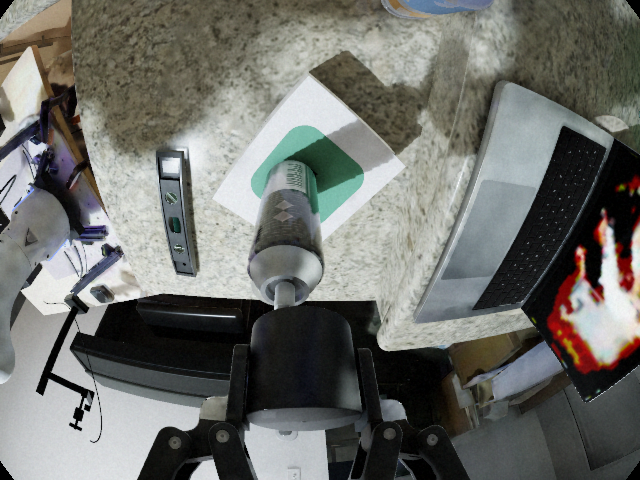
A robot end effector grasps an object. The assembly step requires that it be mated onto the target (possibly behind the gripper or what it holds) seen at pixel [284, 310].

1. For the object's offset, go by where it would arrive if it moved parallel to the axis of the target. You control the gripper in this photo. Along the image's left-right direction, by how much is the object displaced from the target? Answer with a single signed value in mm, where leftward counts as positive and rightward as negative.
-9.3 mm
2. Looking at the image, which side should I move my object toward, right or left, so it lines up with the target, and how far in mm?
Left, 9.3 mm
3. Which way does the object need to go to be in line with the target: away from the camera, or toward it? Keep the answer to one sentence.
It needs to go away from the camera.
